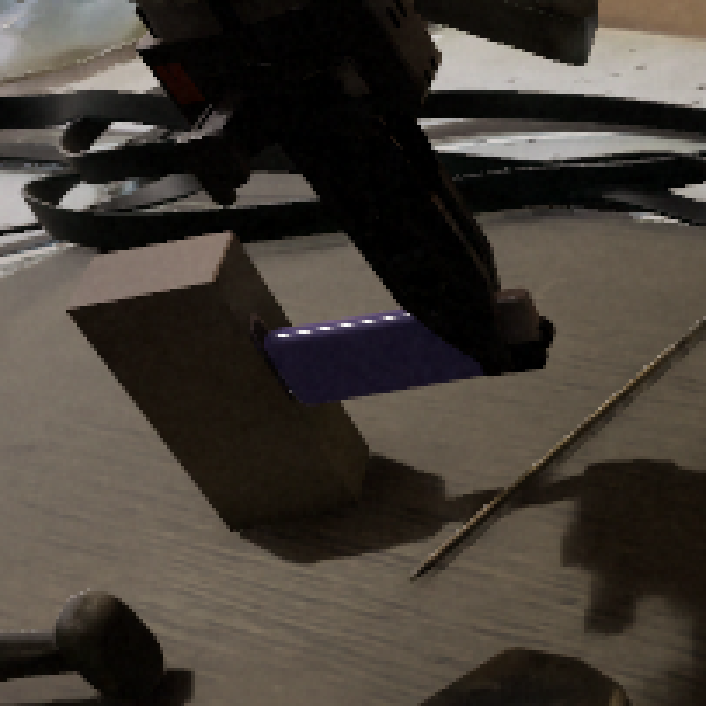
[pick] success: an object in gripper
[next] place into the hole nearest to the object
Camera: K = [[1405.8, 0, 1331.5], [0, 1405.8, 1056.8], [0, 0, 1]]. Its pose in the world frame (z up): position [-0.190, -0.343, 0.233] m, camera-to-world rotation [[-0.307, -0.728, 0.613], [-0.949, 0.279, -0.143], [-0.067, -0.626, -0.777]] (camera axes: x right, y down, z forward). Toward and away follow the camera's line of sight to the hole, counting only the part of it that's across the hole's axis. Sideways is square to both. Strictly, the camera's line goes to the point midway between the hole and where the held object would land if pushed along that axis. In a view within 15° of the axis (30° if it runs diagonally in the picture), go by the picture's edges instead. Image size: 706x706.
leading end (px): (282, 370)
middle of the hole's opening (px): (277, 358)
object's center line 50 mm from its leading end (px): (443, 342)
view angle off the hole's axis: 71°
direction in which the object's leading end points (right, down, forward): [-0.97, 0.23, -0.10]
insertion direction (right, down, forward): [-0.95, 0.28, -0.14]
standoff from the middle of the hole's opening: 1.6 mm
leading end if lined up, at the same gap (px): (283, 357)
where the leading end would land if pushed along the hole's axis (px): (276, 371)
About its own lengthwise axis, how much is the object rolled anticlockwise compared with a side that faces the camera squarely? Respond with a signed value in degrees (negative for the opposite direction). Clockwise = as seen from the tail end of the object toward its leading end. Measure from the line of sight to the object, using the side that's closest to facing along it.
18
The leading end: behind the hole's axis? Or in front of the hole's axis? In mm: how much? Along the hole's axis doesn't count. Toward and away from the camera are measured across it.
Unclear from this view: somewhere between 17.0 mm in front and 4.0 mm in front. A closer look or another angle would help.
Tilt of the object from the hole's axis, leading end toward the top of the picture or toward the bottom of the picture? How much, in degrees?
up, 1°
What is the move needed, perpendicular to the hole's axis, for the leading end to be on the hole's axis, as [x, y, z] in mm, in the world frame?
[6.8, 0.0, 1.1]
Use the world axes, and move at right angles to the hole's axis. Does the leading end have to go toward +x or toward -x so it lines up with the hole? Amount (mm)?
Hard to tell from this view: somewhere between 2.0 mm +x and 13.0 mm +x. I'd look again from closer, or from another side.
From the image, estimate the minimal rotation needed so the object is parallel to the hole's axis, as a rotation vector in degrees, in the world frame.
[0, 0, 4]
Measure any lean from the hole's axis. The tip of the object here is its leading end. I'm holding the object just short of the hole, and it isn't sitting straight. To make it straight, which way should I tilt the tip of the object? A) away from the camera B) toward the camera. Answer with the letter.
B
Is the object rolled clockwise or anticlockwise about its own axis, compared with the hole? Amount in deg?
clockwise, 3°
